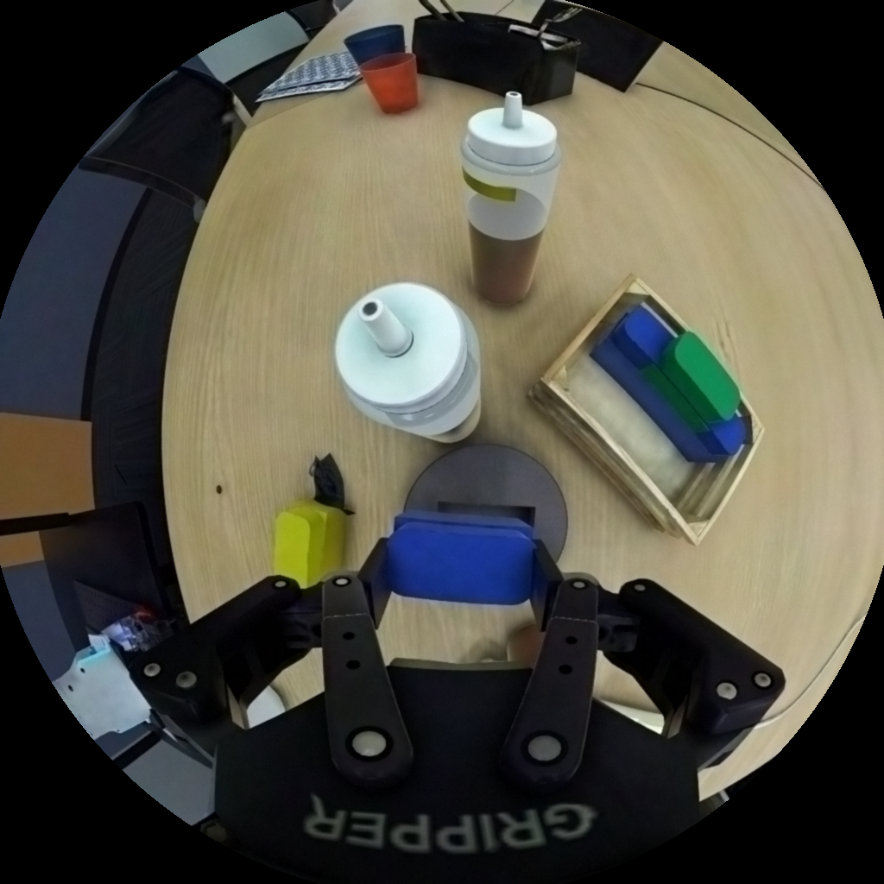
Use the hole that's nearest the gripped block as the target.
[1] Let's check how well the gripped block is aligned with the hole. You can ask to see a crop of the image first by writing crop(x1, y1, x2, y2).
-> crop(370, 420, 590, 640)
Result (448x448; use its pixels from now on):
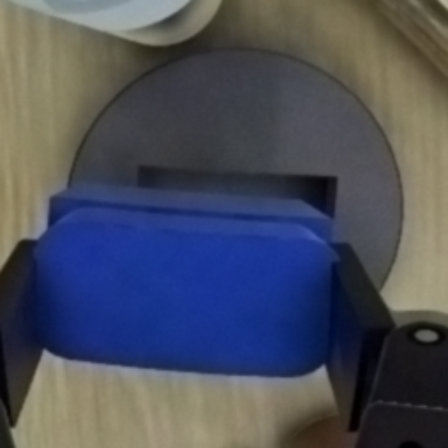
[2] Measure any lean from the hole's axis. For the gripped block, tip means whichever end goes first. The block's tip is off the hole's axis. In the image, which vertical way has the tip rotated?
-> Down
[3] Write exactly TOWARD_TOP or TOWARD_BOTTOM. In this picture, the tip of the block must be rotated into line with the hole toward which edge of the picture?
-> TOWARD_TOP
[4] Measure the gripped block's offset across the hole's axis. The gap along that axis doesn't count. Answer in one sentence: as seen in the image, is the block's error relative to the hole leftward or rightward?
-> Its error is leftward.
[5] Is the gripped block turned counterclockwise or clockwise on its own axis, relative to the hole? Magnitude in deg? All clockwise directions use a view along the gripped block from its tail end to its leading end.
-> clockwise, 1°
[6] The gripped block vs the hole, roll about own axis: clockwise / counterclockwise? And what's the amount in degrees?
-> clockwise, 1°
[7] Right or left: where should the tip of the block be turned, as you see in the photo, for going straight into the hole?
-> right
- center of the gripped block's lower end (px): (185, 247)
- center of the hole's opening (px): (234, 221)
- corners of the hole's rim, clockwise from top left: (138, 164), (338, 176), (328, 273), (132, 261)
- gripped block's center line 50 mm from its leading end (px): (186, 292)
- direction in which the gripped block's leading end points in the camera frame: [0.05, 0.13, 0.99]
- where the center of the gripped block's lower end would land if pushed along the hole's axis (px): (191, 221)
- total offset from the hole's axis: 14.0 mm
